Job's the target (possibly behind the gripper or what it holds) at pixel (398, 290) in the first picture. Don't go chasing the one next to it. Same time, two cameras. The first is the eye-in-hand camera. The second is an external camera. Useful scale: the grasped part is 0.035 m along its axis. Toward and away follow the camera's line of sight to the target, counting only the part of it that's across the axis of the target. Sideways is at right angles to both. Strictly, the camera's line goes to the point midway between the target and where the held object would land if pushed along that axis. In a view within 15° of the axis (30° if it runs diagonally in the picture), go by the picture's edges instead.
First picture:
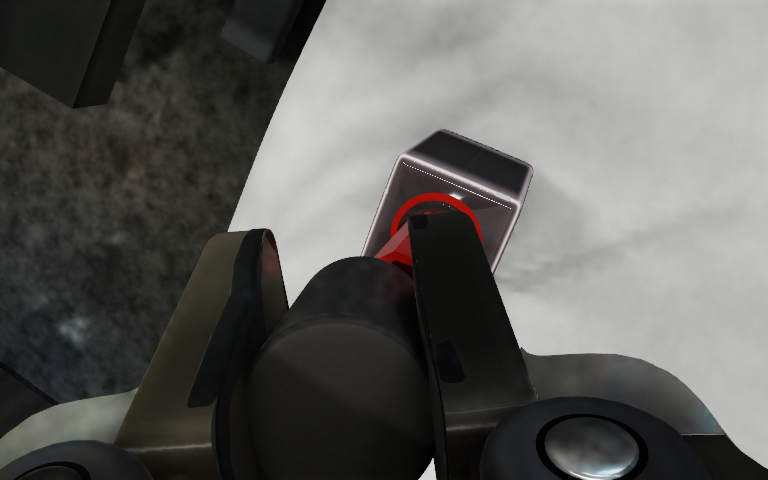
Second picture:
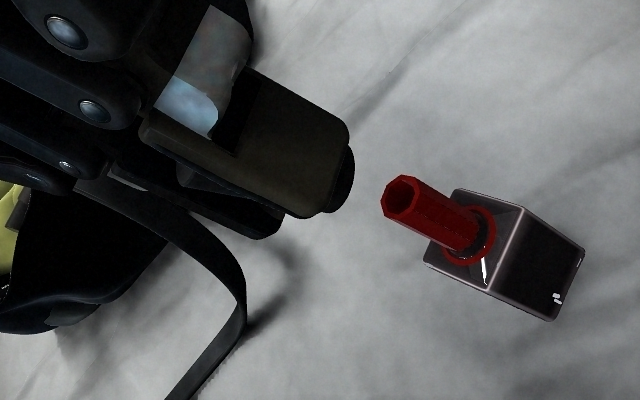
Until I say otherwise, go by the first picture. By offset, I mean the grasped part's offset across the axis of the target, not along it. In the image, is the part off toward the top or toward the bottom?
Top
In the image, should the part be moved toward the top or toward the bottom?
Bottom
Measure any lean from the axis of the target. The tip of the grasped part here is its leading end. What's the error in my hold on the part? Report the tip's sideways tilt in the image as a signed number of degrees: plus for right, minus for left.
-12°
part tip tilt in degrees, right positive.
-12
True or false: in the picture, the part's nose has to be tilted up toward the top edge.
True
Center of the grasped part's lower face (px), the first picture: x=361, y=321
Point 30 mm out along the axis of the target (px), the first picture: x=344, y=371
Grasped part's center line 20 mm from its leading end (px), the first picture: x=351, y=365
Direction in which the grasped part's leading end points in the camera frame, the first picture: [0.02, -0.12, 0.99]
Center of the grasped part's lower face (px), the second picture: x=334, y=177
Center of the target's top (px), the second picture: x=399, y=196
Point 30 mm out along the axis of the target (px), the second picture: x=316, y=150
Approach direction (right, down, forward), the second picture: [0.71, 0.34, 0.62]
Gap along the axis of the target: 22.8 mm
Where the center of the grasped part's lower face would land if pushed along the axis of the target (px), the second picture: x=396, y=210
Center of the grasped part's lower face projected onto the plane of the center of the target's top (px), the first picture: x=399, y=268
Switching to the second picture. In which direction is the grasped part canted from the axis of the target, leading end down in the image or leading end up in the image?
Up
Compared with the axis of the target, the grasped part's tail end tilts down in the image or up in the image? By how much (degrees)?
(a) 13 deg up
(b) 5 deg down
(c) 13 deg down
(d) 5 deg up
c
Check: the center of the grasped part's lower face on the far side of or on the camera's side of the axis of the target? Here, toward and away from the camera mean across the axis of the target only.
Camera's side
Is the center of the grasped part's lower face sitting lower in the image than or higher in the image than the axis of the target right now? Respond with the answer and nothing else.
Lower
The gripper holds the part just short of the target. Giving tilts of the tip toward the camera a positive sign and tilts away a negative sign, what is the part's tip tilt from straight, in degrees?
+7°
